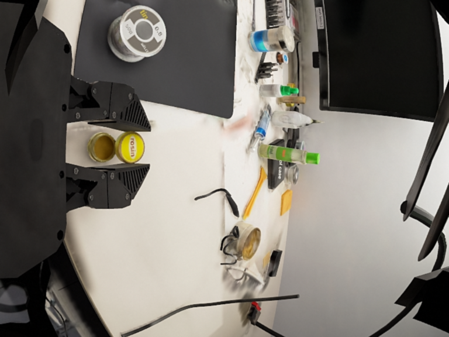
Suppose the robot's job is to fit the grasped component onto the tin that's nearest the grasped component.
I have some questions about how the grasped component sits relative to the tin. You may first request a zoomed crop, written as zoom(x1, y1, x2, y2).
zoom(70, 90, 170, 190)
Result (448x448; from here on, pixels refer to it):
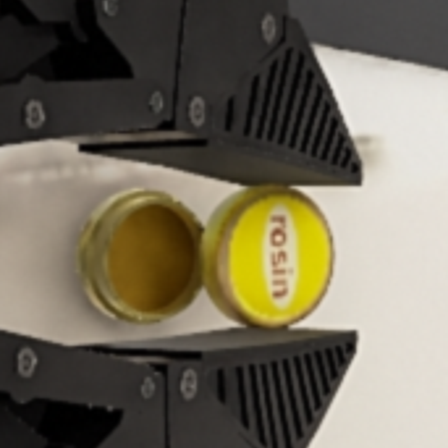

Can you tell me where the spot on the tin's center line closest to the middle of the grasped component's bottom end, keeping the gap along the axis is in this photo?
(194,266)

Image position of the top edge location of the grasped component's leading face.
(269,186)

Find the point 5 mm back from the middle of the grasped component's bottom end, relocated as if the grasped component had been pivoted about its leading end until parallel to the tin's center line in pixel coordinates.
(271,258)

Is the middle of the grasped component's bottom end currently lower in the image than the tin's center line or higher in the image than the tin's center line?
Higher

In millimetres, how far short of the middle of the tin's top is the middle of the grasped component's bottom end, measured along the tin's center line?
19 mm

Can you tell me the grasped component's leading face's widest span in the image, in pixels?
142

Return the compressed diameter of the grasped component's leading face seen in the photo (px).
116

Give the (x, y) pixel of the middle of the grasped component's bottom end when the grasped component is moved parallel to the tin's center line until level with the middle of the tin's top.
(219,250)

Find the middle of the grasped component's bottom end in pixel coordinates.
(259,256)

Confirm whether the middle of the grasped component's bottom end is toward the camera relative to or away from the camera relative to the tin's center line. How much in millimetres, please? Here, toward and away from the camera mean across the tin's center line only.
15 mm away

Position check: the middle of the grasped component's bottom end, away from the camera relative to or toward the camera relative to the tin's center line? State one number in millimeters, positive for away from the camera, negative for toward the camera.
+15

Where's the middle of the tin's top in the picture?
(157,259)

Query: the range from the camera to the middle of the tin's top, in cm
23.4 cm

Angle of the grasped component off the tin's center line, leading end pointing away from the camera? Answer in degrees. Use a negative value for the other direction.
-1.8

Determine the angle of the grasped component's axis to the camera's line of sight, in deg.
31.8

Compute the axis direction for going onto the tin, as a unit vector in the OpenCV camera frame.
[-0.80, -0.14, 0.58]

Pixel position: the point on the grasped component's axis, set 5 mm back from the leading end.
(272,256)

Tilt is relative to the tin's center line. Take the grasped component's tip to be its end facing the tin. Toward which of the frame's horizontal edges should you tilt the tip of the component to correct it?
Toward the top edge
